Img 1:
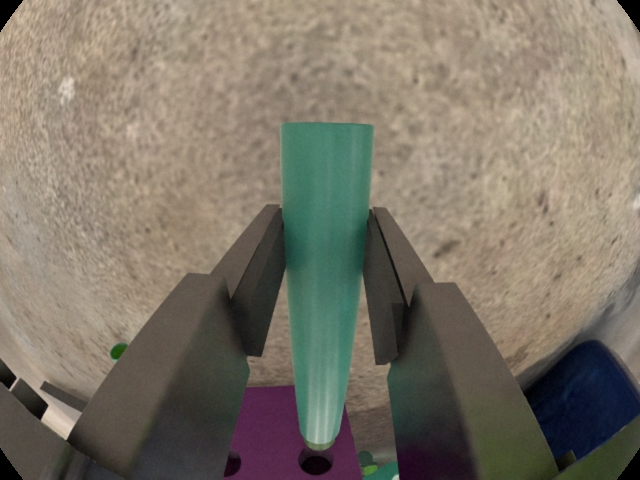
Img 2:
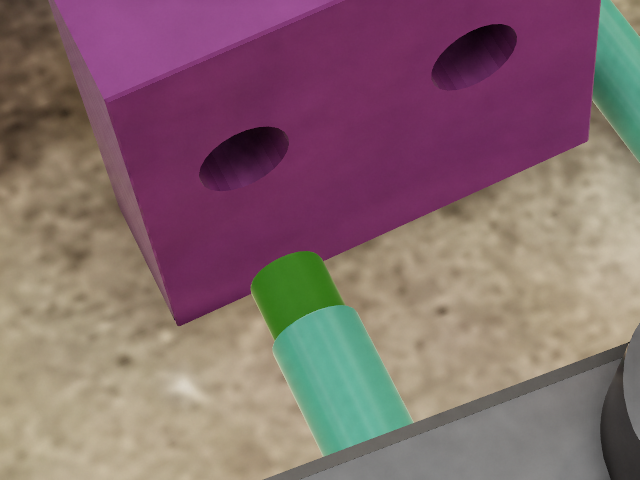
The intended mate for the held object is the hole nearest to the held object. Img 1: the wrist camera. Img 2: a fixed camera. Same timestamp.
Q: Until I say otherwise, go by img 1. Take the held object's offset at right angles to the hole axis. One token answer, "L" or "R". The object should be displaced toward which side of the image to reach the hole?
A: L
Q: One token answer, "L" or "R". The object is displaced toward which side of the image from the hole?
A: R
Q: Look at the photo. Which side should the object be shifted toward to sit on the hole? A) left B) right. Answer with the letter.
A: A
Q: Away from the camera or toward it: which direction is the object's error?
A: Away from the camera.
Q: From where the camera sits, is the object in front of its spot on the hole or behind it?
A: behind
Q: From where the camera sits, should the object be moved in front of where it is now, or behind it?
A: in front
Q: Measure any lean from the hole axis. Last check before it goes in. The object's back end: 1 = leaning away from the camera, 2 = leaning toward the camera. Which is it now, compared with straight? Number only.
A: 1
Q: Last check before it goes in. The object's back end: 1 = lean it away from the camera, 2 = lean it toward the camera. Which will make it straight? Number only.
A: 2
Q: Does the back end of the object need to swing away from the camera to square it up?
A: No
